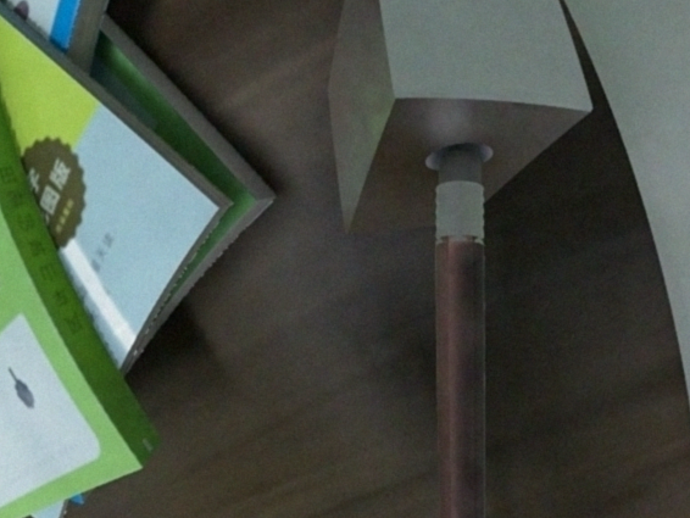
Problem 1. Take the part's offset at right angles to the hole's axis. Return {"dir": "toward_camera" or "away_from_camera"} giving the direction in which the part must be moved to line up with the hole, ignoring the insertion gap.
{"dir": "away_from_camera"}
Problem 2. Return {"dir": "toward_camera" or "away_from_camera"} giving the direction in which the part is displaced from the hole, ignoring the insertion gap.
{"dir": "toward_camera"}
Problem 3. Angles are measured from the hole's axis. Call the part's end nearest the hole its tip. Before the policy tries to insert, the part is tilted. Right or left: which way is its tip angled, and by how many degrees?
Right, 9 degrees
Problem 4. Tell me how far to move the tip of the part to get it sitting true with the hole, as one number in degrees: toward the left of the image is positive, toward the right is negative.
9°
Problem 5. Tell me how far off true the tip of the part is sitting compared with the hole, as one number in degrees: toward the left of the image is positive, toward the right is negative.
-9°
